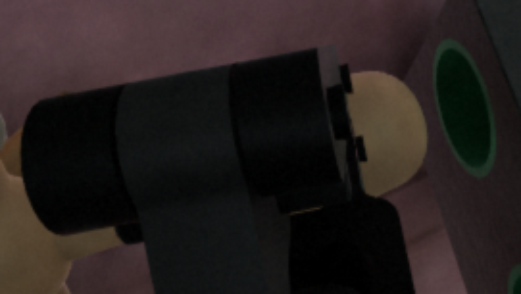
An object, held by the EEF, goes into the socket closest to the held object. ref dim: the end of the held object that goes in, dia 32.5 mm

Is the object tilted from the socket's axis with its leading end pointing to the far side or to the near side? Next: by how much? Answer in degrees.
near side, 3°

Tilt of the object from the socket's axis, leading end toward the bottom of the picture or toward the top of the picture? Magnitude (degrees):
up, 4°

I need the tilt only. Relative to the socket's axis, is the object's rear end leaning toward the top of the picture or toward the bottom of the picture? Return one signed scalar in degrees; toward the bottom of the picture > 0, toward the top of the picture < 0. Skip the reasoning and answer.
4

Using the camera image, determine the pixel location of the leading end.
(419, 115)

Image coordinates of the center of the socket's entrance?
(461, 108)

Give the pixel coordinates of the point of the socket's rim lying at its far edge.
(441, 113)

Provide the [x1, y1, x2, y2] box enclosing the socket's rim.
[436, 48, 490, 168]

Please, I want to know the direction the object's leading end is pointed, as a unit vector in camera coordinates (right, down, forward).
[0.94, -0.28, 0.21]

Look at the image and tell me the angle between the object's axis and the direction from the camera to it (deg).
76°

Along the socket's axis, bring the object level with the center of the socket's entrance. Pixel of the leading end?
(460, 105)
